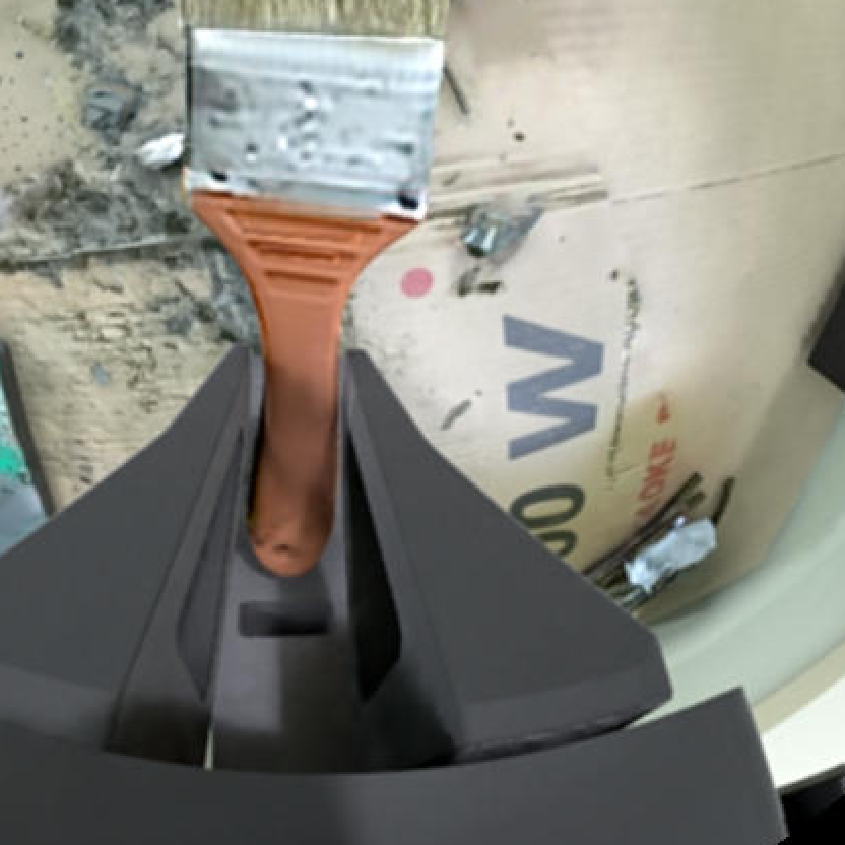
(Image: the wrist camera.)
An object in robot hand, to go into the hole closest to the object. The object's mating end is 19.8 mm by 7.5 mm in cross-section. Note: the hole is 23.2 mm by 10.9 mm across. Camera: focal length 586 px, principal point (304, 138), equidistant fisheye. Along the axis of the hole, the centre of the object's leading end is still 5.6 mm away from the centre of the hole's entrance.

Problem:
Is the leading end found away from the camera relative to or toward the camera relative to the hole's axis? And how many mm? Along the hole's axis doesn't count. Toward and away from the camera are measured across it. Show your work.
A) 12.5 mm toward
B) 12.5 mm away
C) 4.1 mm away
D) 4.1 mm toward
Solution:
Leading end at (287, 567), hole at (286, 618)
Gap along the axis ≈ 5.6 mm
Pushed straight in, it lands at (287, 578)
Its miss has a component of 39.8 px away from the camera
Scale that way ≈ 3.19 px/mm
Offset = 39.8 / 3.19 = 12.5 mm
=> B
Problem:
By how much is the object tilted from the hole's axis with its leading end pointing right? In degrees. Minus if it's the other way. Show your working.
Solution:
Leading end at (287, 567)
50 mm back along its center line: (293, 426)
If it were straight, that would be at (293, 428)
The difference has a component of 0.1 px left
At about 5.15 px/mm, that's 0.1 / 5.15 = 0.0 mm
Its back end leans asin(0.0 / 50) = 0° that way
=> 0
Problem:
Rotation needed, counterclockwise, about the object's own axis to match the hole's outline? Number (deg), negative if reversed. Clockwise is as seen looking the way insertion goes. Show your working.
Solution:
Across its leading end, its midline runs from (273, 565) to (301, 568)
Matched to the hole, that would run from (273, 567) to (301, 566)
So it's rolled about 11° clockwise
=> +11
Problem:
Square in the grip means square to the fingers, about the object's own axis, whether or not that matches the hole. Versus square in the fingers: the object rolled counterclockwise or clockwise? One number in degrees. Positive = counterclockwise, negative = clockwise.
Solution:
-6
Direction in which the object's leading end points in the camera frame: [-0.04, 0.97, 0.24]
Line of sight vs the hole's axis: 29°
